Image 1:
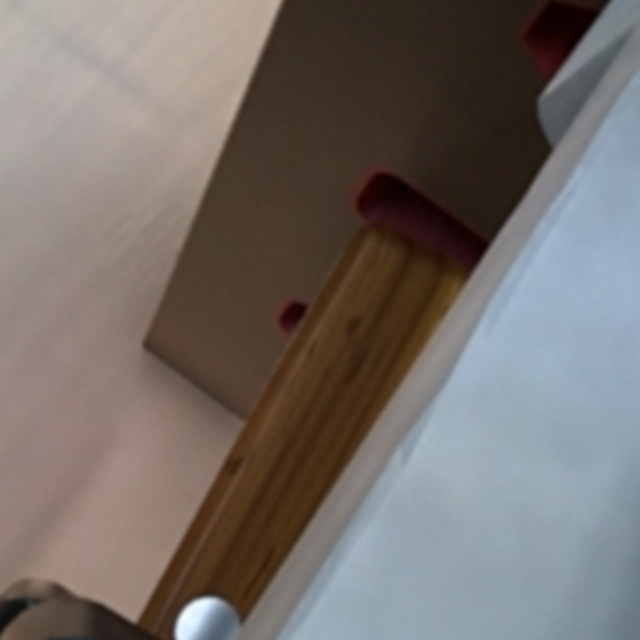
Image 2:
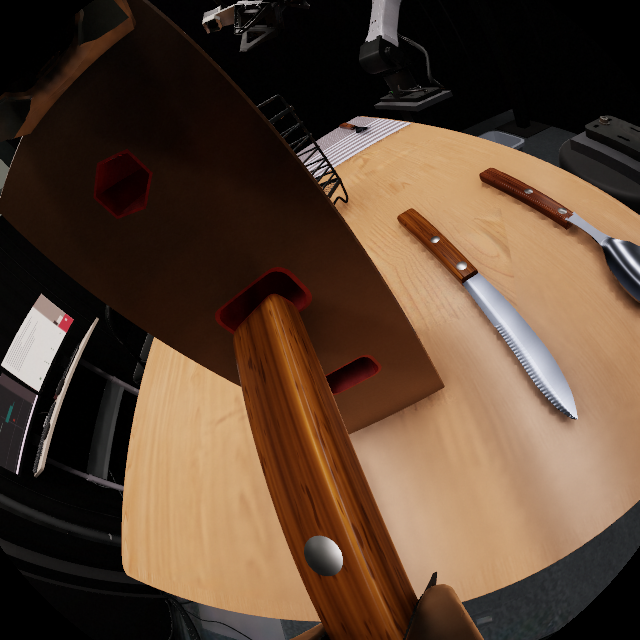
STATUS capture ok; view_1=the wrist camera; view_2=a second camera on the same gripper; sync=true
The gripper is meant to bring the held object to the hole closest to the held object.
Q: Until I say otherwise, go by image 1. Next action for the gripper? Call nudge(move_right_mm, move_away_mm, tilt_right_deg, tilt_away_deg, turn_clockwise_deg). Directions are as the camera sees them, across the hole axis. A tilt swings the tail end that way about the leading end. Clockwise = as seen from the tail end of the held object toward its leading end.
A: nudge(0.3, 0.3, -6, -7, 7)
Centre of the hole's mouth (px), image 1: (434,239)
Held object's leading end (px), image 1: (425,248)
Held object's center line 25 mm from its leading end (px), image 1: (334,409)
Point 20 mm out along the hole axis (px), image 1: (354,351)
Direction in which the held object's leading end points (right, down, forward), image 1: [0.46, -0.80, 0.38]
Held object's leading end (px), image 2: (261,313)
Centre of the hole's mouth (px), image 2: (262,308)
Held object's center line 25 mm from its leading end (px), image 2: (285,397)
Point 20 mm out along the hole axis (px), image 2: (265,369)
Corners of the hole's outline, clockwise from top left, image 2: (213,316), (278,265), (313,300), (250,342)
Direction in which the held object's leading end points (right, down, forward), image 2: [-0.33, -0.68, 0.65]
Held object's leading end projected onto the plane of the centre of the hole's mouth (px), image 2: (261,308)
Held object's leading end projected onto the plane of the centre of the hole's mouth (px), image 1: (433,236)
